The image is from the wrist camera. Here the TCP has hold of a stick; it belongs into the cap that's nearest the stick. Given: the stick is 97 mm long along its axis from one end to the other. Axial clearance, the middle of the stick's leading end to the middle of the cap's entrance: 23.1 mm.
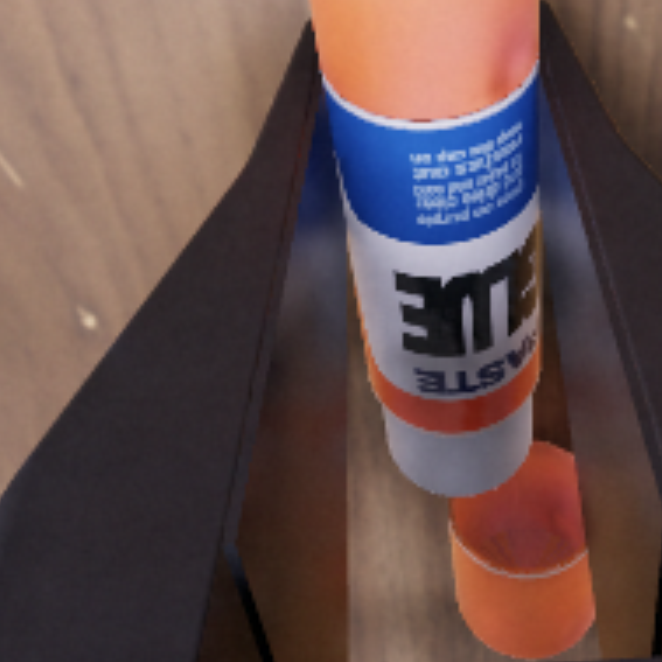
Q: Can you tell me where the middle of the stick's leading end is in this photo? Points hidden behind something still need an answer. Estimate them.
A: (459,427)
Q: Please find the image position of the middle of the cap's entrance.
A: (524,502)
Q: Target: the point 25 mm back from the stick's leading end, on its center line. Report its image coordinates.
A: (452,331)
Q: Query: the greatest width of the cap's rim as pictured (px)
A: 143
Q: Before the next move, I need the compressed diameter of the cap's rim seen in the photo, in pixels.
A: 124
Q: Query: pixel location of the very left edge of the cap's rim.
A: (452,504)
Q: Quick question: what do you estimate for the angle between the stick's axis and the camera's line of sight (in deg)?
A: 33
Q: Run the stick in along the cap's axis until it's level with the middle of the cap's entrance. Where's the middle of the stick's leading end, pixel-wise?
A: (466,518)
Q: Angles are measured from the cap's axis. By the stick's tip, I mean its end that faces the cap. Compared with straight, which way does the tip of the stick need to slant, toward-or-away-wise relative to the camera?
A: Toward the camera
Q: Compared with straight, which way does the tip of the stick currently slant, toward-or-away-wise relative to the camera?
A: Away from the camera
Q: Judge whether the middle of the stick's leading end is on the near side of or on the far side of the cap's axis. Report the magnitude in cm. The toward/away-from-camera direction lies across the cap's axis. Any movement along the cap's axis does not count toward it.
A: 0.29 cm to the near side
